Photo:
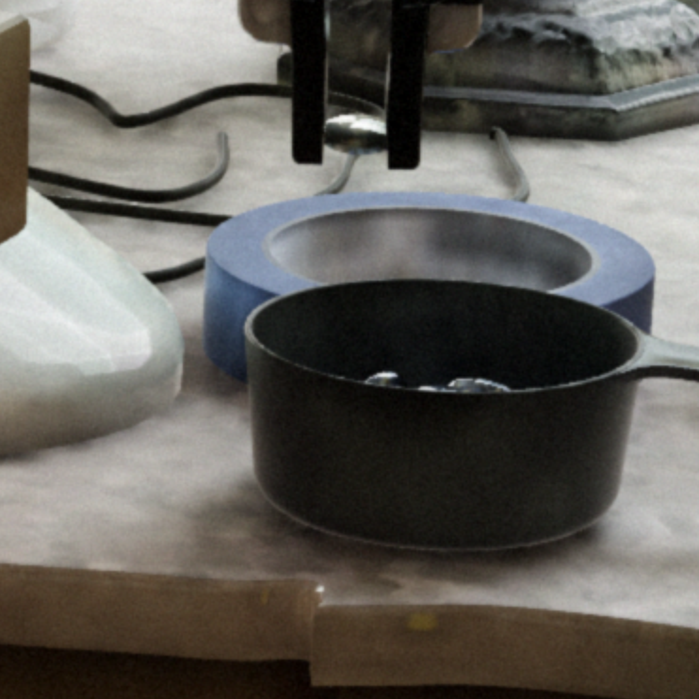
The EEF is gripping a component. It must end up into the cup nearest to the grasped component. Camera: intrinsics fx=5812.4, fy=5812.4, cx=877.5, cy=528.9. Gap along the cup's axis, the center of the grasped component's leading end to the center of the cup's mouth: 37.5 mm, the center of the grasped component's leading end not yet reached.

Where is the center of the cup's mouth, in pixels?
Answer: (445, 334)

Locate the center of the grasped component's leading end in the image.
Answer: (358, 152)

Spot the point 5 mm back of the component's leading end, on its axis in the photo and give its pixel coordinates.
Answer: (359, 129)

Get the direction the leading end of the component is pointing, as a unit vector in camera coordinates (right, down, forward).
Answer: [-0.07, 0.95, 0.32]

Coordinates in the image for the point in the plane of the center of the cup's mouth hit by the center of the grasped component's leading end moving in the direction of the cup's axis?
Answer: (349, 317)

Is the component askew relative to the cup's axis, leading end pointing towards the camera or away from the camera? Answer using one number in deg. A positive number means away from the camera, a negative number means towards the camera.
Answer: 0

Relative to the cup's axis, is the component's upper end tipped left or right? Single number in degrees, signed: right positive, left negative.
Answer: -1

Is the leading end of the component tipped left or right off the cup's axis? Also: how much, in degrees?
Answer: right, 1°

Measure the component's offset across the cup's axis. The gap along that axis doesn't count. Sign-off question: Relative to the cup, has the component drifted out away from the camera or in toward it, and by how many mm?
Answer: Out away from the camera, 9 mm

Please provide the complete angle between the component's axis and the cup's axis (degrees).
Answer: 1°

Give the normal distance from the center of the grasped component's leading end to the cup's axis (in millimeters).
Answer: 23 mm
